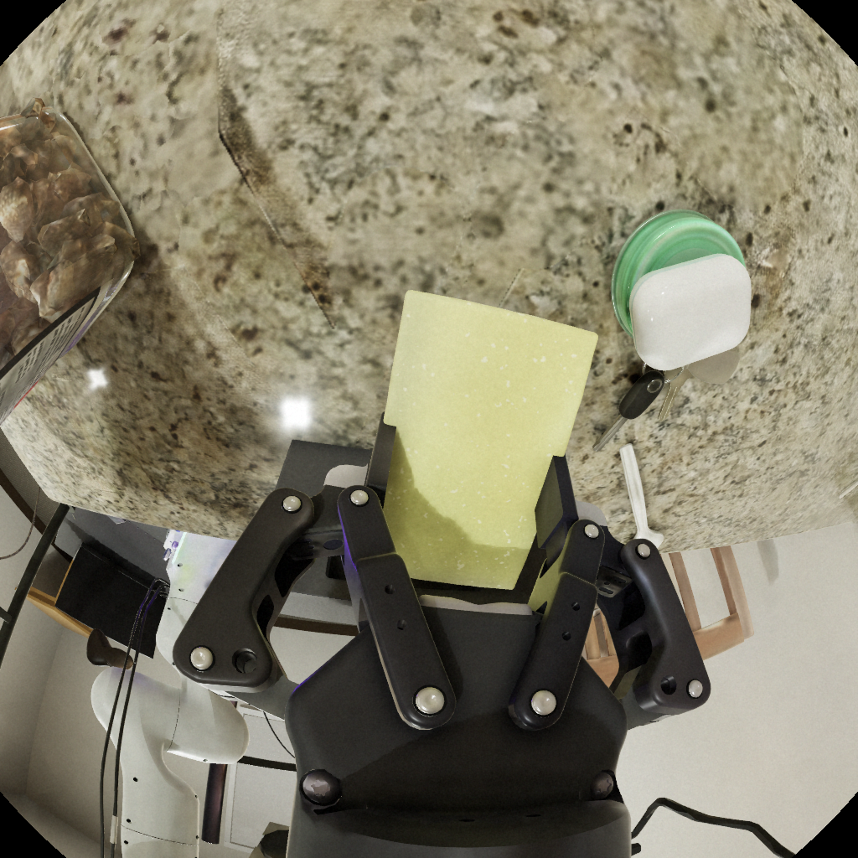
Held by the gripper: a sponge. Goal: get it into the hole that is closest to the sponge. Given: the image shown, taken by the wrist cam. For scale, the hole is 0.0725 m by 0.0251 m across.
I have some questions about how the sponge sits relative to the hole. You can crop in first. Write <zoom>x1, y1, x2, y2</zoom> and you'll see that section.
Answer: <zoom>220, 260, 680, 720</zoom>
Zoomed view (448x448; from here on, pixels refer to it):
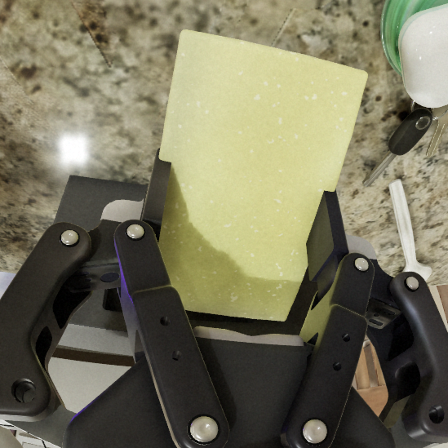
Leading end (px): (213, 301)
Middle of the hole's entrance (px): (181, 295)
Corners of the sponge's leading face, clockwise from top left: (143, 277), (278, 296), (285, 323), (137, 304)
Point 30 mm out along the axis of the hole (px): (190, 261)
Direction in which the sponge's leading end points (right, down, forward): [-0.19, 0.93, 0.33]
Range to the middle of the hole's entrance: 18.3 cm
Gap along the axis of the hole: 0.0041 m
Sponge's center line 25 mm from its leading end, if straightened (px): (224, 274)
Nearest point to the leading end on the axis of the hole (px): (182, 291)
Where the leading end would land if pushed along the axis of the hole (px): (211, 305)
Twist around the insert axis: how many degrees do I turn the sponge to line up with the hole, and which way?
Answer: 3.9°, counterclockwise
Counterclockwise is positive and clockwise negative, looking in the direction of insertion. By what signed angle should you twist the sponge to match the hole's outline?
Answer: +3.9°
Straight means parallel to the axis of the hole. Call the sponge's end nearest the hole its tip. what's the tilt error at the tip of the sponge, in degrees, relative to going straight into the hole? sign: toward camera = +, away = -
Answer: +21.7°
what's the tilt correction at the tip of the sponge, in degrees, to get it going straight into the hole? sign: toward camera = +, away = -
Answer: -21.7°
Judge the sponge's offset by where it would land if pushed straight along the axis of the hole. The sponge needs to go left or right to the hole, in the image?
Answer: Left
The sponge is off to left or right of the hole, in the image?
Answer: Right
